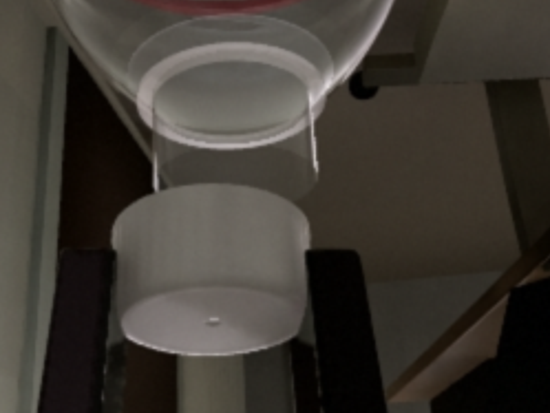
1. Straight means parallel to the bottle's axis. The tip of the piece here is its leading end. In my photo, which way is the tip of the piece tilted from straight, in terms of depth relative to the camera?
Away from the camera
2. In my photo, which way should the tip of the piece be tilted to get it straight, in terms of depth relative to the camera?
Toward the camera
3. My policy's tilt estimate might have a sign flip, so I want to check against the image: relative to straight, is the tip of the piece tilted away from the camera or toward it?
The tip is tilted away from the camera.
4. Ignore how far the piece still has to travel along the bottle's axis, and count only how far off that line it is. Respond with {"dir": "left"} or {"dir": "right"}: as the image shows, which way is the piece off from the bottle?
{"dir": "left"}
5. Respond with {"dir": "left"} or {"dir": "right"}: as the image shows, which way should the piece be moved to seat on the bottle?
{"dir": "right"}
